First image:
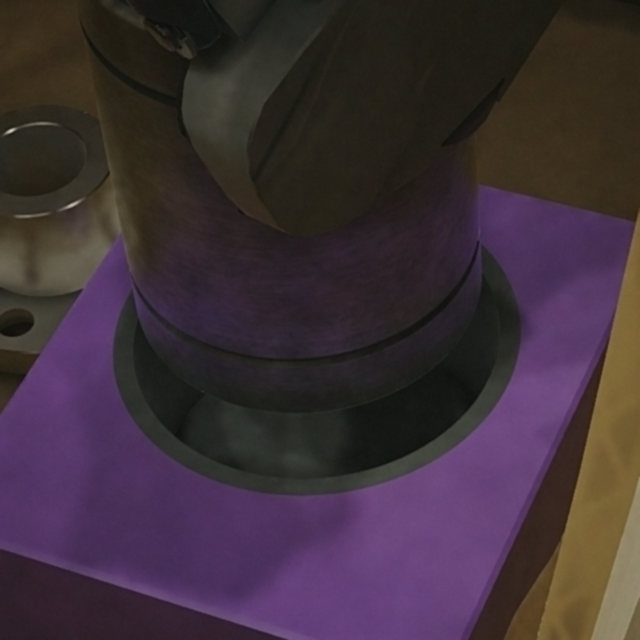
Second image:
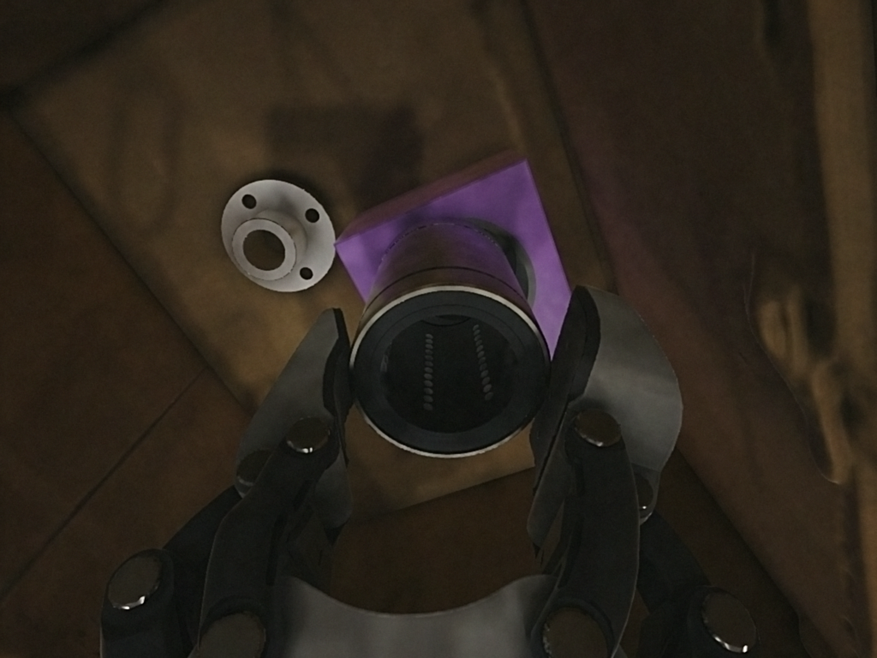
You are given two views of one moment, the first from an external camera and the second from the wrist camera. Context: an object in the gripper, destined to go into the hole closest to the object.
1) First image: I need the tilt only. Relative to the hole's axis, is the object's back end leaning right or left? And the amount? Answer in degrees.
0°
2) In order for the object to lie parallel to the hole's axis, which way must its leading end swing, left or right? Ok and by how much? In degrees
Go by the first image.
0°
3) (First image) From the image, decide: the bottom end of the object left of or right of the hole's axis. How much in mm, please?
left, 0.1 mm
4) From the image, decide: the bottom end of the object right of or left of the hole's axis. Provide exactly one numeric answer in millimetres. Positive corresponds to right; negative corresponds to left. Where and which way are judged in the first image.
-0.1
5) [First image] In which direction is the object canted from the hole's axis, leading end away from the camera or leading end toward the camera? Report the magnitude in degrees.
away, 1°
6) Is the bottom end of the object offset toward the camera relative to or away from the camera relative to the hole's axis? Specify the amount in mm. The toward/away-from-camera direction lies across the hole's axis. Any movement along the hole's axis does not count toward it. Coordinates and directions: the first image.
away, 8.4 mm
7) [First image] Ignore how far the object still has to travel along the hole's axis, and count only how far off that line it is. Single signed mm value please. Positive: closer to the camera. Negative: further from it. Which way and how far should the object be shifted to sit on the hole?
8.4
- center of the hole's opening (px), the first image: (315, 334)
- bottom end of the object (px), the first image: (308, 282)
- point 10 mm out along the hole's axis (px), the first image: (309, 287)
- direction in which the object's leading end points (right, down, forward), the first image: [0.08, 0.66, 0.74]
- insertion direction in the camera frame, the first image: [0.08, 0.67, 0.74]
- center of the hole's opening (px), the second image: (460, 292)
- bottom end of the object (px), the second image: (443, 282)
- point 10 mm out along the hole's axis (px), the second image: (461, 302)
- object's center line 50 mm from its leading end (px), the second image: (447, 342)
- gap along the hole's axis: 2.2 mm
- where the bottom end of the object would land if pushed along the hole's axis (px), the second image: (443, 280)
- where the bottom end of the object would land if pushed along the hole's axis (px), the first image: (309, 292)
